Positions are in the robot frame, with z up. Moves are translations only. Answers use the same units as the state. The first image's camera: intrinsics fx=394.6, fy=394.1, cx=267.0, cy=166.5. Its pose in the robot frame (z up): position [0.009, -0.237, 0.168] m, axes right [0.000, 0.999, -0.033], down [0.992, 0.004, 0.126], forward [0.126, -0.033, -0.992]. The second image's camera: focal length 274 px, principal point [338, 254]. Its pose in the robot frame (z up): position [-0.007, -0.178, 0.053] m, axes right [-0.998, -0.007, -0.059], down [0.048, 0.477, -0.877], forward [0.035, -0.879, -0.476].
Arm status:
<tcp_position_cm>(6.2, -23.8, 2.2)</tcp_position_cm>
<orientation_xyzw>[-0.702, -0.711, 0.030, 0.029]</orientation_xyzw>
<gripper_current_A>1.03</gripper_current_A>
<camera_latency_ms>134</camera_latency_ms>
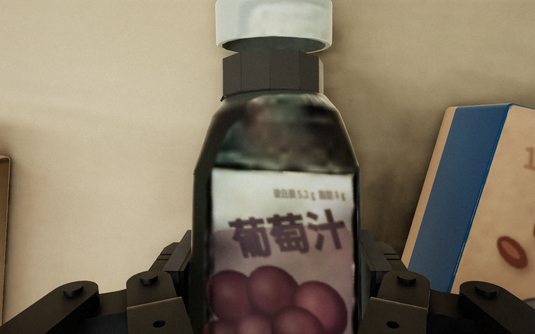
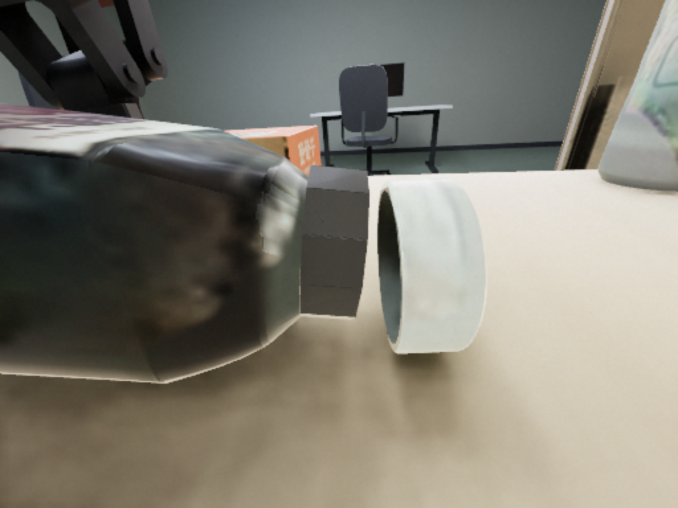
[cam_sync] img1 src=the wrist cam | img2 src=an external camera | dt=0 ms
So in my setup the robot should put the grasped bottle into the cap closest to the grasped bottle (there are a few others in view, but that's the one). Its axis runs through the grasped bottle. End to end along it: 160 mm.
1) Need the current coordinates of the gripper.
(6.2, -23.8, 2.2)

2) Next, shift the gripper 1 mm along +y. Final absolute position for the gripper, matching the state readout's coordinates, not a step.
(6.2, -23.7, 2.2)
